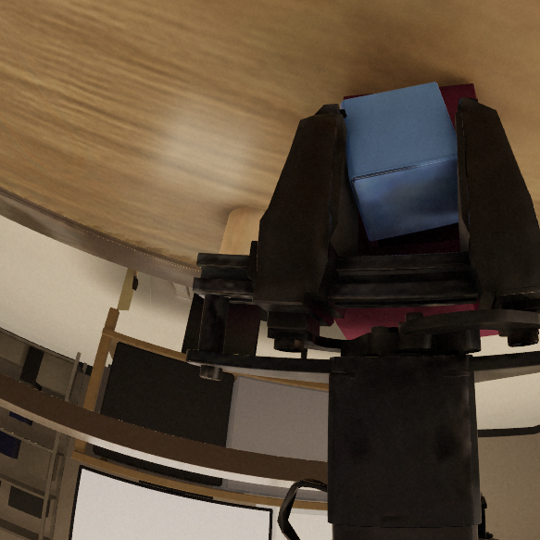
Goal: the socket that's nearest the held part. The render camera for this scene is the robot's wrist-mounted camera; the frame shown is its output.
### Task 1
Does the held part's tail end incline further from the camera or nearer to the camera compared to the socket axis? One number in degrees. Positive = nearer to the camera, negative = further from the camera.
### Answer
1
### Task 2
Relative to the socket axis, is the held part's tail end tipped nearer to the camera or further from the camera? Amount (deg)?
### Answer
1 degree nearer
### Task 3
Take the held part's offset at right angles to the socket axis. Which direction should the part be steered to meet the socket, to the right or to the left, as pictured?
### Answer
It should be steered to the right.
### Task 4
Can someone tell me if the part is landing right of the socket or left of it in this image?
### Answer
It's landing left of it.
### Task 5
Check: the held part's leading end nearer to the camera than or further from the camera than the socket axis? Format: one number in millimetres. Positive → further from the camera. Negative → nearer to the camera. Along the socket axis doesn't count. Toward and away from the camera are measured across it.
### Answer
1.1
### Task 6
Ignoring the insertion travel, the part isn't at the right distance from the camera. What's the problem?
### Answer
It's too far from the camera.
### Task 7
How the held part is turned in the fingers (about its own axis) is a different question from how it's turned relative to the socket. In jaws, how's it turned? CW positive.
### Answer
-11°
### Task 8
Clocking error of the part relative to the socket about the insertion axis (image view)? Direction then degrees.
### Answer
CCW 9 deg
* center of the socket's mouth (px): [417, 202]
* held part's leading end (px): [408, 194]
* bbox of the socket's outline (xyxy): [370, 161, 470, 247]
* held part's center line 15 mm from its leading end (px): [402, 162]
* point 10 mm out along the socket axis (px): [414, 182]
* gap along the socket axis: 3.5 mm
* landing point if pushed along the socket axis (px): [409, 200]
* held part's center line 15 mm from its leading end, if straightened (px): [402, 161]
